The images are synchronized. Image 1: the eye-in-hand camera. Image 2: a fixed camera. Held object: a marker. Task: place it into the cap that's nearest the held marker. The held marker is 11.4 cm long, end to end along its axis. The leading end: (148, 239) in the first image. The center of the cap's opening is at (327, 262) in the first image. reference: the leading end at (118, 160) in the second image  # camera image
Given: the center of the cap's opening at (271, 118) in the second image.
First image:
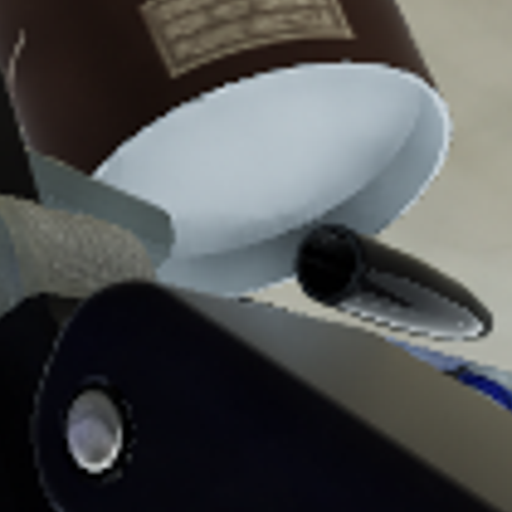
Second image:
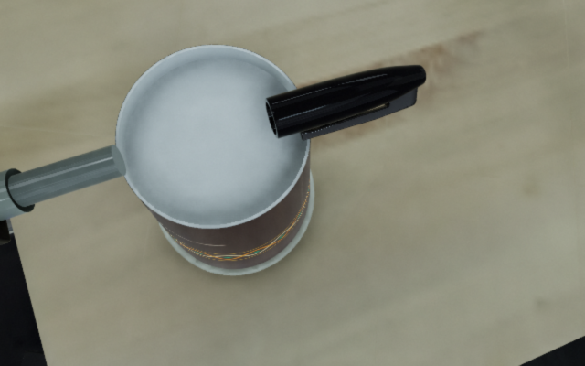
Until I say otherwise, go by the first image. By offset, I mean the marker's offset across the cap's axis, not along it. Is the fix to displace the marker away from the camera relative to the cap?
Yes
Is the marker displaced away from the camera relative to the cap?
No
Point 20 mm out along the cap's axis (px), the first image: (251, 233)
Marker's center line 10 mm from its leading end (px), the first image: (93, 217)
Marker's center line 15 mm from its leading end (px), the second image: (64, 177)
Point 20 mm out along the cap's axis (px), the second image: (207, 137)
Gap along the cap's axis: 44.5 mm
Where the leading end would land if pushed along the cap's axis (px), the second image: (273, 114)
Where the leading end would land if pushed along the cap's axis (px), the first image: (338, 306)
